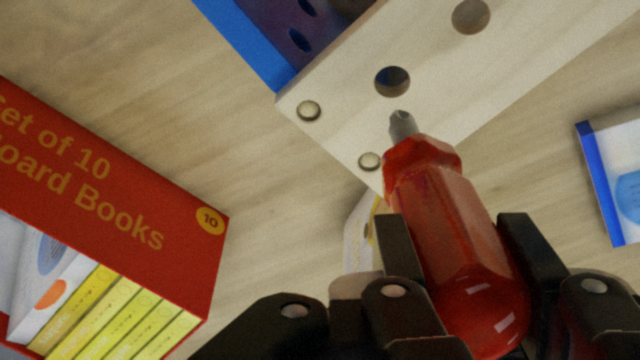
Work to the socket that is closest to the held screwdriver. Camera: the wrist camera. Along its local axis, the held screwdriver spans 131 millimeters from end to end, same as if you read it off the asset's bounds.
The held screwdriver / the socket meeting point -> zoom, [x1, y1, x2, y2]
[330, 50, 490, 210]
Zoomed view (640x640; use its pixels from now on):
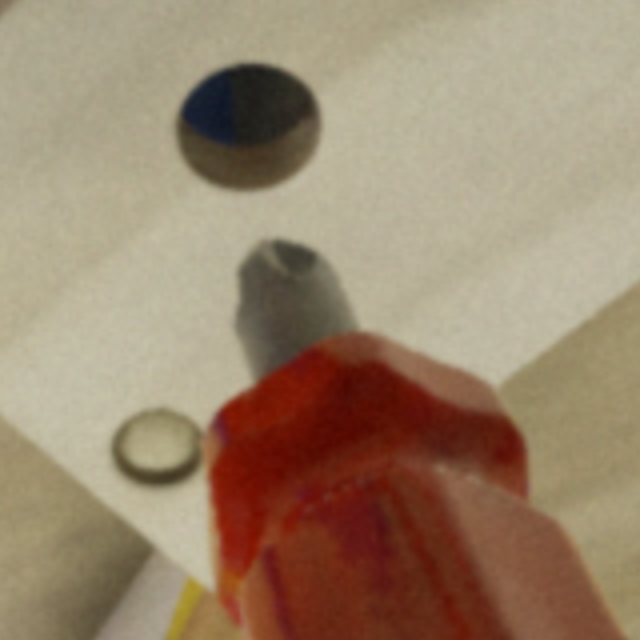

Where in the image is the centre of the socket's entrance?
(249, 129)

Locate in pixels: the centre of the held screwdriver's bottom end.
(269, 257)

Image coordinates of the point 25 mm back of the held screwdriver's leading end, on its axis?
(305, 353)

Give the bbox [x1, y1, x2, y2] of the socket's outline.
[177, 64, 321, 191]

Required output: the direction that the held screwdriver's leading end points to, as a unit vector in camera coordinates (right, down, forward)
[-0.02, -0.41, 0.91]

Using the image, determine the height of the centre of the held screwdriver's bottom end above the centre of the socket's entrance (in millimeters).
29.1

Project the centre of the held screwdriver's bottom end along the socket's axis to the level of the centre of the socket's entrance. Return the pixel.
(254, 108)

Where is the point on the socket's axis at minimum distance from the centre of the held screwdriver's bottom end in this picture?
(263, 278)

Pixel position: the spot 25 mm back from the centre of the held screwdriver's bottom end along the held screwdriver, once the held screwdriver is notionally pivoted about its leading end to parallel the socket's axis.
(284, 408)

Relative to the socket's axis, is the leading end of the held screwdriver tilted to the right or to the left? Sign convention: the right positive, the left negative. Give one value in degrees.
-5.2

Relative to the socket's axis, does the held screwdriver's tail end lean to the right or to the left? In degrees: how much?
5.2° right

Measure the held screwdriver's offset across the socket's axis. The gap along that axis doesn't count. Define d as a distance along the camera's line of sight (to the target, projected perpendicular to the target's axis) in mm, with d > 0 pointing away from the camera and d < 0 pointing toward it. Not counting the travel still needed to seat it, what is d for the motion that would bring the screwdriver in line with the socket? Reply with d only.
2.3

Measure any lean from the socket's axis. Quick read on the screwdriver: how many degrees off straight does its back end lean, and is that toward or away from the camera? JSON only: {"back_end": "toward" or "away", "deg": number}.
{"back_end": "toward", "deg": 11.8}

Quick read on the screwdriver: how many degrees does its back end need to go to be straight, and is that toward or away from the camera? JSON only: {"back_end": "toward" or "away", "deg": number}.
{"back_end": "away", "deg": 11.8}

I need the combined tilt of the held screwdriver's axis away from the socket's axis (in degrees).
12.8
